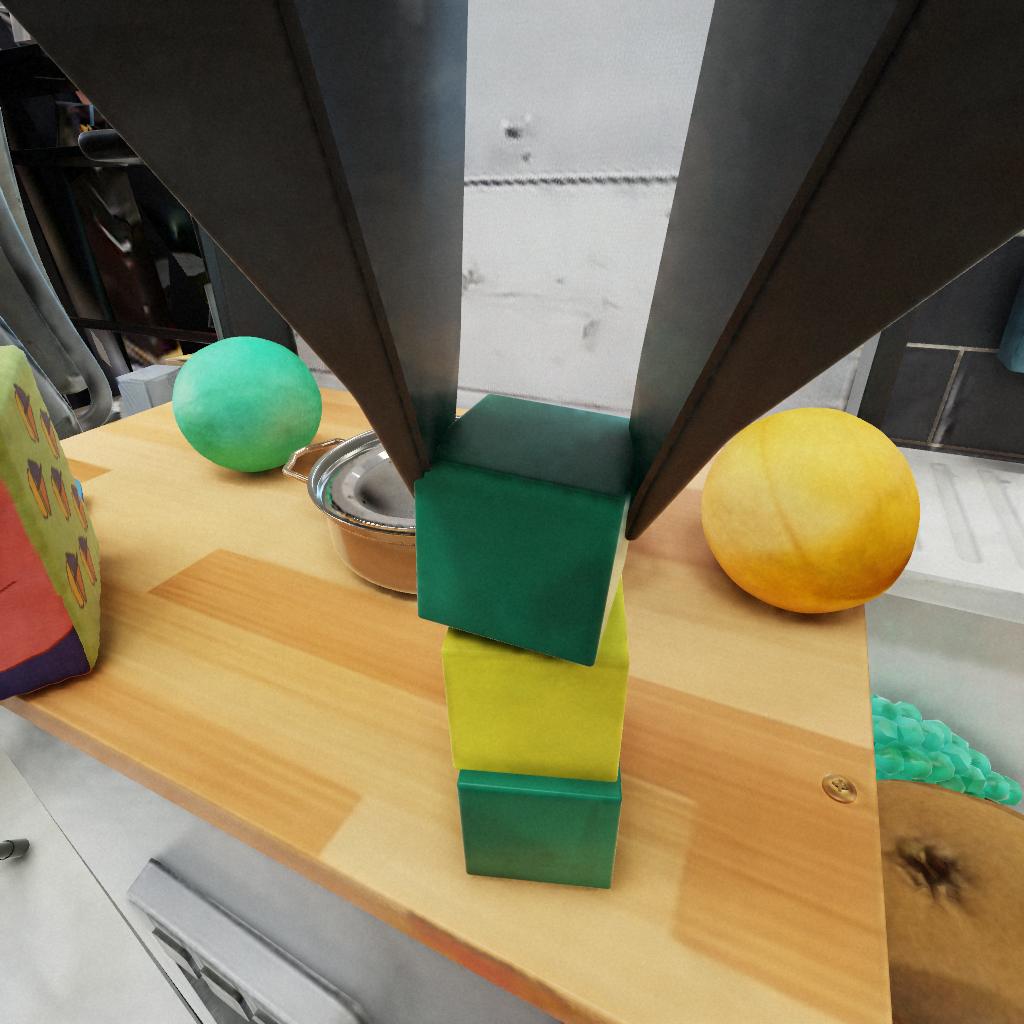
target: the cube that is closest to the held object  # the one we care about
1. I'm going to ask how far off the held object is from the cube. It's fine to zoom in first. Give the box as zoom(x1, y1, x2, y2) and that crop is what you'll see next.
zoom(400, 320, 790, 710)
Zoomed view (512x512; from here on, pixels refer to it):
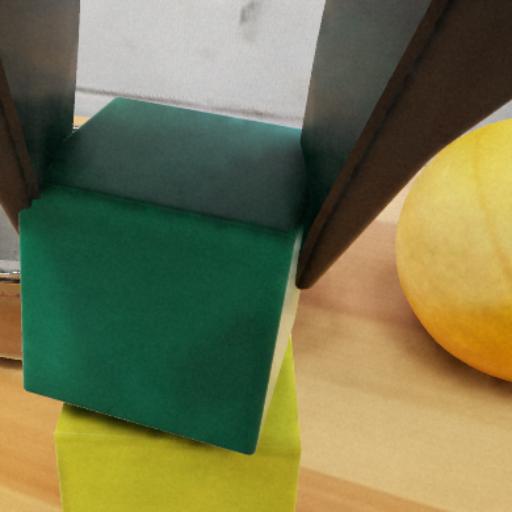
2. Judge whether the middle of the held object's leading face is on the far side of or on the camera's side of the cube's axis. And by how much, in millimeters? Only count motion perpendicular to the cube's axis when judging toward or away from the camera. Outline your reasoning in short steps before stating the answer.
Bottom at x=169, y=354, cube at x=183, y=363
Gap along the axis ≈ 1.7 mm
Pushed straight on, it lands at x=169, y=364
Its miss has a component of 0.7 px towards the camera
Scale that way ≈ 4.68 px/mm
Offset = 0.7 / 4.68 = 0.1 mm
Final answer: Camera's side, 0.1 mm
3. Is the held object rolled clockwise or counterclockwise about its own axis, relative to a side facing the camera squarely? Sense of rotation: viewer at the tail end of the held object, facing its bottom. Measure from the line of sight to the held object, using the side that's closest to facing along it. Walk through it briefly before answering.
Across its bottom, its midline runs from x=68, y=327 to x=276, y=382
Square to the camera, that would run from x=61, y=342 to x=278, y=365
So it's rolled about 14° clockwise
Final answer: Clockwise
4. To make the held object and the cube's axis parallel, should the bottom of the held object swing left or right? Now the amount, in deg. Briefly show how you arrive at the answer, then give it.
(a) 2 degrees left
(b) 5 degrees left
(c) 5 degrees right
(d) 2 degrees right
Bottom at x=169, y=354
20 mm back along its center line: x=182, y=221
If it were straight, that would be at x=167, y=220
The difference has a component of 14.8 px right
At about 8.35 px/mm, that's 14.8 / 8.35 = 1.8 mm
Its tail end leans asin(1.8 / 20) = 5° that way, so its bottom points left
Final answer: c
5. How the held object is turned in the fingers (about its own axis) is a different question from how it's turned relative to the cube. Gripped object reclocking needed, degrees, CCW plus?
+13°
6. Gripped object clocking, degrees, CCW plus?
-13°
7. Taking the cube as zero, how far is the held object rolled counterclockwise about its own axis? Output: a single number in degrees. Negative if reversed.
-12
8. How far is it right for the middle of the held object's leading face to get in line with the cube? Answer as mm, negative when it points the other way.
1.9
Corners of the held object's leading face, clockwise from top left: x=107, y=276, x=294, y=321, x=253, y=460, x=20, y=392
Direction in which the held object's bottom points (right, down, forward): [-0.06, 0.86, 0.51]
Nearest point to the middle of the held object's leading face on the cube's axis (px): x=183, y=353
